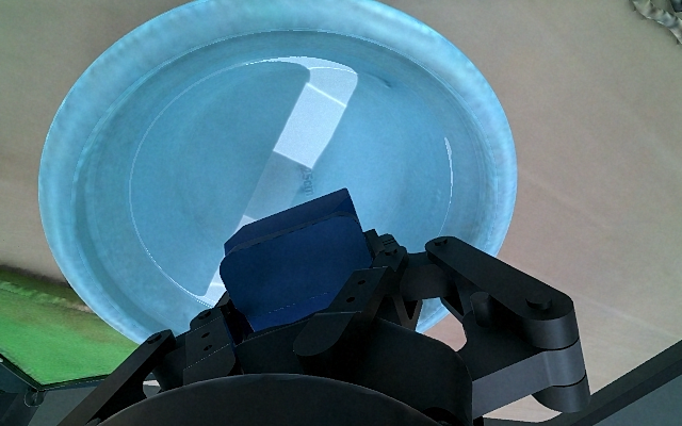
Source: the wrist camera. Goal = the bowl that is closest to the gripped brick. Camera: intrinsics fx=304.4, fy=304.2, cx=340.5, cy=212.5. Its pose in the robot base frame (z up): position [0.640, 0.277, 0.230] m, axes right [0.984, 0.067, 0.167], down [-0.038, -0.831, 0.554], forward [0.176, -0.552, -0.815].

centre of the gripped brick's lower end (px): [313, 258]
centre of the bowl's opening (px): [307, 243]
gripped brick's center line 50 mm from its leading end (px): [307, 301]
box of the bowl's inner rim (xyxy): [91, 32, 481, 351]
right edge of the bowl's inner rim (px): [478, 219]
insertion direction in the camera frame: [-0.17, -0.55, 0.82]
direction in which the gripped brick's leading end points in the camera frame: [-0.04, -0.22, 0.98]
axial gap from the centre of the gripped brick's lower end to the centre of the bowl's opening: 16.3 mm
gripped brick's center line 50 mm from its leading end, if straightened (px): [323, 334]
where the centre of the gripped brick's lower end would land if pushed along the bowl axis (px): [310, 241]
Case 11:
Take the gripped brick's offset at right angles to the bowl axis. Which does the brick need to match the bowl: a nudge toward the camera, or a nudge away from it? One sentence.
It needs a nudge away from the camera.
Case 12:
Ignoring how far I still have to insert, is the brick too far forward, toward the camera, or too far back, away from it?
It's too far forward.
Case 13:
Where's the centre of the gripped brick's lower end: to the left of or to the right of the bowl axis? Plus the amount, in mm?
right, 2.1 mm
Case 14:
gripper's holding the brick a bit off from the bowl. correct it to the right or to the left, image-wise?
to the left
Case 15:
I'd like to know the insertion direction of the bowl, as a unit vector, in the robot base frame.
[0.00, 0.00, -1.00]
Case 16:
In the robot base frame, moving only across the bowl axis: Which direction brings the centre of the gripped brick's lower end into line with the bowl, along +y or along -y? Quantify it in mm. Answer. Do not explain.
-y, 1.9 mm
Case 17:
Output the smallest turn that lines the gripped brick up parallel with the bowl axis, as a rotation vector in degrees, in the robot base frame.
[21, 8, 0]
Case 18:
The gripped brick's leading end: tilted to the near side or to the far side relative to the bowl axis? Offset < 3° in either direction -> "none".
far side
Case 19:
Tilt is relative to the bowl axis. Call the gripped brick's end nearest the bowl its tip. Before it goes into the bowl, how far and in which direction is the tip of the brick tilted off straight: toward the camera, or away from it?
22° away from the camera
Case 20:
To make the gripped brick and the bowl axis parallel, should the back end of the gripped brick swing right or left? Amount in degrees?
right, 6°
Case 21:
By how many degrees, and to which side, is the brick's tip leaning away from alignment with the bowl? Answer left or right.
6 degrees, right
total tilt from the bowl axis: 23°
